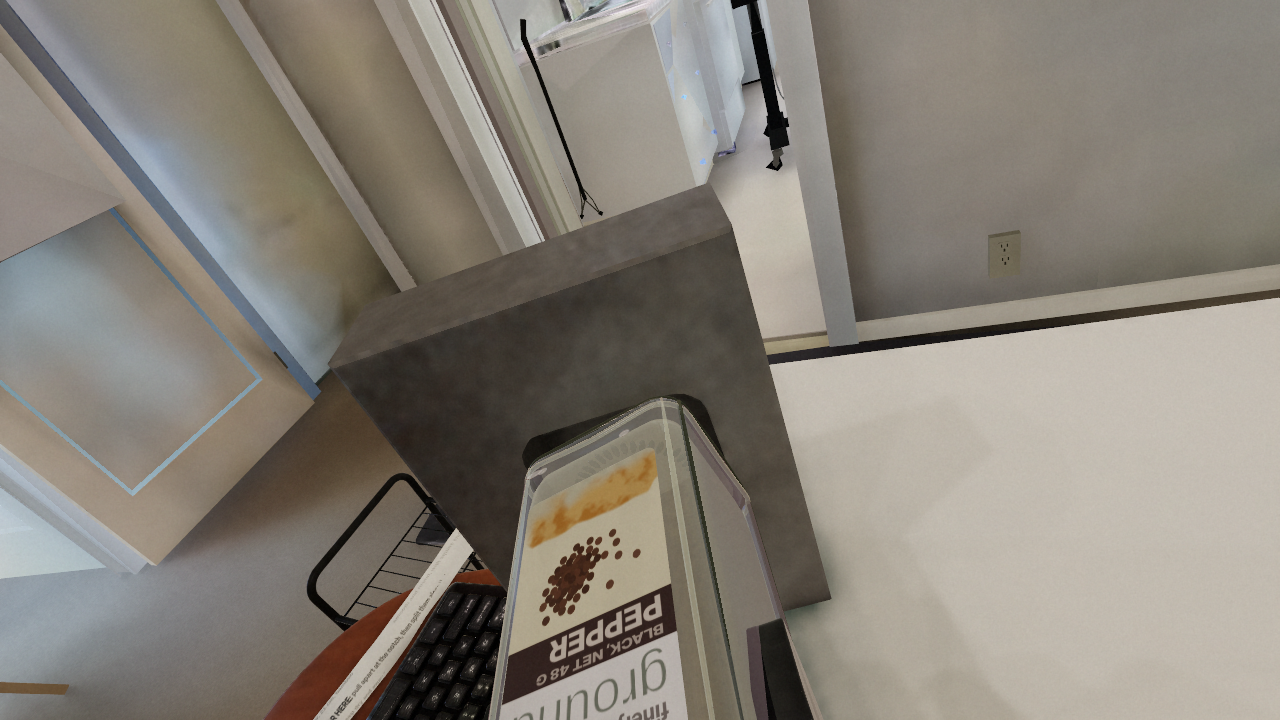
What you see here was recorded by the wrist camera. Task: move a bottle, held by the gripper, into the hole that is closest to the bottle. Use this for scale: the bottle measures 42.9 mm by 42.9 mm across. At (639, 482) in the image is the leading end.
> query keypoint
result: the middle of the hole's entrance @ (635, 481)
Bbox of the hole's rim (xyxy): [510, 385, 745, 560]
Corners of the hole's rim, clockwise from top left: (510, 443), (698, 385), (745, 514), (584, 560)
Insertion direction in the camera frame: [-0.07, -0.56, 0.83]
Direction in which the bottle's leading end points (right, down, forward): [-0.06, -0.51, 0.86]
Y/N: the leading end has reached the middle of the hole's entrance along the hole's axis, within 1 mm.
No
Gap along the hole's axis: 7.6 mm
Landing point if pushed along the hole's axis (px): (637, 461)
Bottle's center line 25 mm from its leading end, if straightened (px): (647, 570)
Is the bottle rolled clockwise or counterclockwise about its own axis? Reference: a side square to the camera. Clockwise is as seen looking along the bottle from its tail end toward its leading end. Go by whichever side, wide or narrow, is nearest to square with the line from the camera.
Counterclockwise
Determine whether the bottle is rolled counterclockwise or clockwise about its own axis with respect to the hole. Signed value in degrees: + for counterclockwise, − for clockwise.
+12
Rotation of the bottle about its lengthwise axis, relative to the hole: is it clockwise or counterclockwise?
Counterclockwise
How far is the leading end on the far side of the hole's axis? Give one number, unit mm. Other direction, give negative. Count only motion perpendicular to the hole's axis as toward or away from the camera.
-7.1
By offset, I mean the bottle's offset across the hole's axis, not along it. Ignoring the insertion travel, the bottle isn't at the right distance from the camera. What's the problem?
It's too close to the camera.
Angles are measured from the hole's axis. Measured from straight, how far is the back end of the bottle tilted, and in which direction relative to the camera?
3°, toward the camera
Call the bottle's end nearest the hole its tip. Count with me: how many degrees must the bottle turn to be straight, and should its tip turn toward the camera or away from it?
3 degrees, toward the camera.
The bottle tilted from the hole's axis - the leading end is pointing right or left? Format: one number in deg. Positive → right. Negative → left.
0
